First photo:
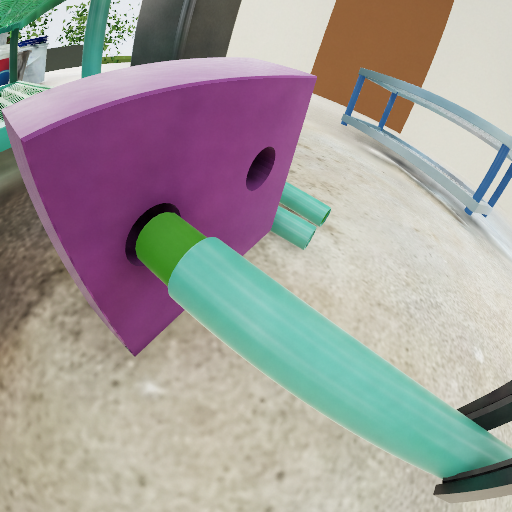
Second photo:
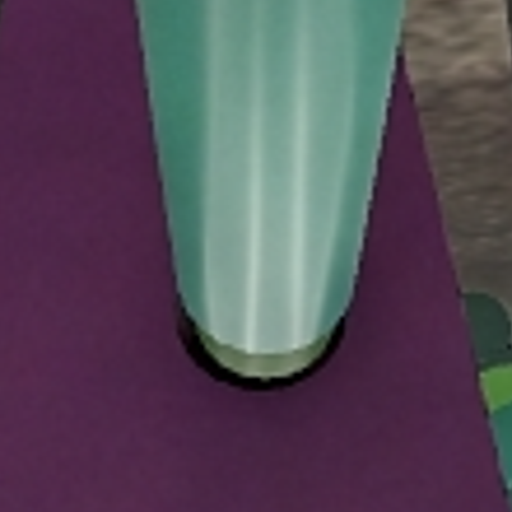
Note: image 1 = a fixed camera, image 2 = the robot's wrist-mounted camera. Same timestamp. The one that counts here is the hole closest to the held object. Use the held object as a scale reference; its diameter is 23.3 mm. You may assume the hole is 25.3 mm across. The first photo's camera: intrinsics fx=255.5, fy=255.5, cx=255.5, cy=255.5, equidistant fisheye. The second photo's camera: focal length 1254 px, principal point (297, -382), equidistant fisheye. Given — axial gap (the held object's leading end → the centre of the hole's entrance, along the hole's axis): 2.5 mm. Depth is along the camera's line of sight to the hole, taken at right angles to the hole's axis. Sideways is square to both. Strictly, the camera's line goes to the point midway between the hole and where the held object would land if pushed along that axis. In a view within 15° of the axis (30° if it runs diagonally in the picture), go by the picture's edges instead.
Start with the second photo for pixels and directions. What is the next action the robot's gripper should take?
Tilt the held object's tail end 2.7° toward the viewer, pivoting on its leading end. Move the held object 1.7 mm away from the viewer. Then push it straight in.
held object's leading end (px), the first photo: (157, 236)
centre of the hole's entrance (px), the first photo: (154, 235)
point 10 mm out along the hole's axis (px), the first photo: (173, 251)
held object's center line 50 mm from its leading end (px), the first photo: (277, 333)
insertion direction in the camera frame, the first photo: [-0.80, -0.54, 0.26]
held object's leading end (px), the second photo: (265, 316)
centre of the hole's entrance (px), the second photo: (260, 310)
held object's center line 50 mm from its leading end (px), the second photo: (267, 174)
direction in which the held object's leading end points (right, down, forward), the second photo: [-0.03, 0.78, 0.63]
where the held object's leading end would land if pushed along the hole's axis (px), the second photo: (265, 320)
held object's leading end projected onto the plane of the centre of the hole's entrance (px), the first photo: (153, 232)
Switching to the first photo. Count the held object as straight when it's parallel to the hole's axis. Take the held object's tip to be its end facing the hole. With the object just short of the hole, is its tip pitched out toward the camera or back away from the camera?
Out toward the camera
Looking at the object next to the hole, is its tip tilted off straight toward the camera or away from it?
Its tip is tilted off toward the camera.
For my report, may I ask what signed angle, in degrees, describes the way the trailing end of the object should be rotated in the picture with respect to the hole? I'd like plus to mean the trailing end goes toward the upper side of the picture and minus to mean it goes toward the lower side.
+1.6°
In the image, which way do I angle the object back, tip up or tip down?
Tip down
